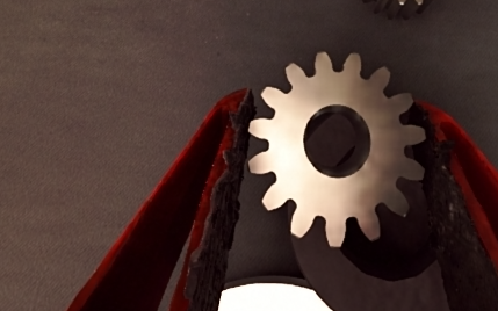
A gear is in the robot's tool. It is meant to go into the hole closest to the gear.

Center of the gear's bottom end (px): (330, 138)
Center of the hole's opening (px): (388, 204)
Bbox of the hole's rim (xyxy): [326, 137, 450, 280]
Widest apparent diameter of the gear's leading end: 153 px
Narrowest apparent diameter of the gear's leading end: 140 px
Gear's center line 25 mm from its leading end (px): (336, 140)
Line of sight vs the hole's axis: 14°
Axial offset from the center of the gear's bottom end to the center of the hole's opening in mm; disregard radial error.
Hard to tell from nearly end-on: about 15 to 30 mm. A side view would settle it.
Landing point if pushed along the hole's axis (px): (327, 137)
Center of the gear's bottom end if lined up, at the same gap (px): (408, 222)
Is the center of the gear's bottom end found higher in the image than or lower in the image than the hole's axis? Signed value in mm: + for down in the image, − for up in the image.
-21.6
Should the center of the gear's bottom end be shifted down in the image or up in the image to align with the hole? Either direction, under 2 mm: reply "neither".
Down
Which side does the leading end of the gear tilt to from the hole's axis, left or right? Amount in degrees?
0°
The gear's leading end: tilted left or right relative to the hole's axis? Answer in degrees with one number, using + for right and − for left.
0
